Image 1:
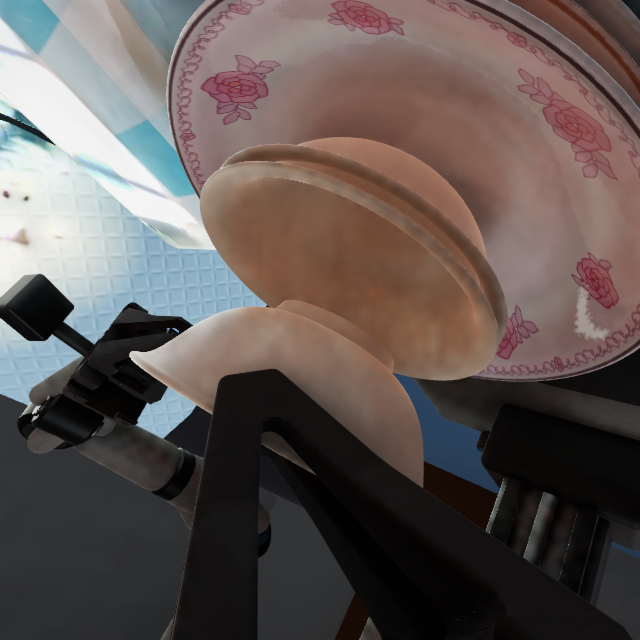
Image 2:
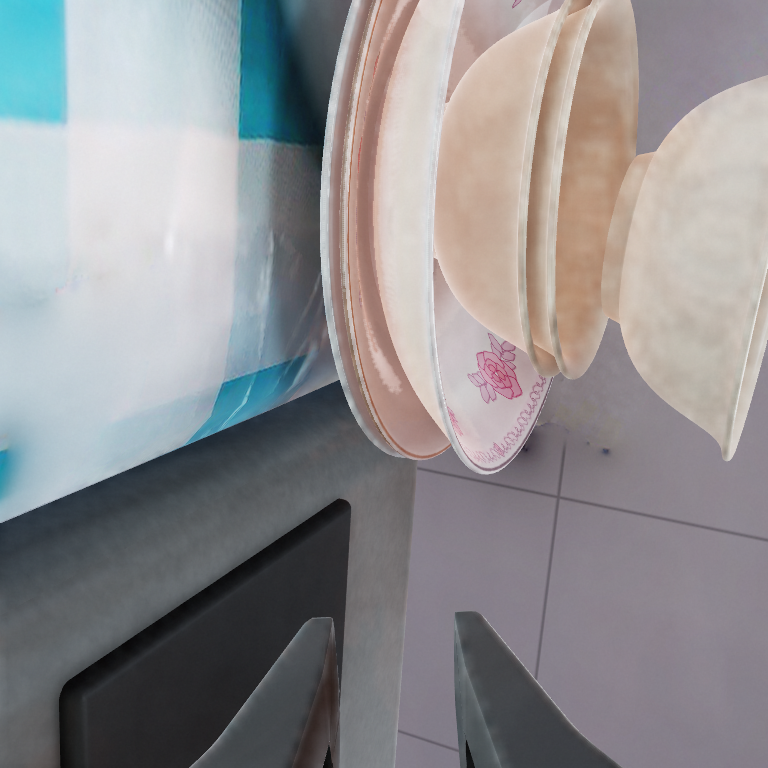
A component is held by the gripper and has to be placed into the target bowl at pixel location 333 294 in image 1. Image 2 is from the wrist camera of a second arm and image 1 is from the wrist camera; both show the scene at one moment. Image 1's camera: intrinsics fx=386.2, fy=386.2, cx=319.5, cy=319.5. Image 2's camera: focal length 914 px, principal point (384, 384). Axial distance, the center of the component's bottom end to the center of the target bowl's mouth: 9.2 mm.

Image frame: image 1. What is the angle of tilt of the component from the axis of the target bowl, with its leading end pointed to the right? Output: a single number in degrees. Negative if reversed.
-1
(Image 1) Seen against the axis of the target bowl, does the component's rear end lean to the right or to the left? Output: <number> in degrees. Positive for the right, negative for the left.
+1
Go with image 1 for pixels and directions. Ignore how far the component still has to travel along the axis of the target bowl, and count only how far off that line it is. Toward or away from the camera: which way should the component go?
Toward the camera
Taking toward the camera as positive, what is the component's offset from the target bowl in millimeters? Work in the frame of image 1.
-11.2 mm
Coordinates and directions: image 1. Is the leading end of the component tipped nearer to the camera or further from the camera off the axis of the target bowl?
nearer
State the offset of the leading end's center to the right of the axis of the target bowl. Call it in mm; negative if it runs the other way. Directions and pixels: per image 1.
+8.6
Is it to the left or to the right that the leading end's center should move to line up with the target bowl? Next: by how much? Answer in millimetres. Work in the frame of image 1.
8.6 mm left
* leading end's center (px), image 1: (336, 335)
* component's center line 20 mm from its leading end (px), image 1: (311, 380)
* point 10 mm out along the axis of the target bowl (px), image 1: (320, 316)
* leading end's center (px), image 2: (624, 237)
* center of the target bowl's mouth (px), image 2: (600, 187)
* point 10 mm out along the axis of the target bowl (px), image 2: (634, 189)
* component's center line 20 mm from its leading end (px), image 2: (693, 248)
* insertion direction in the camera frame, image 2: [-0.91, -0.15, 0.38]
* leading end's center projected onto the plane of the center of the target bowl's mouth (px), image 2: (594, 234)
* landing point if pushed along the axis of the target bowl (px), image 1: (347, 315)
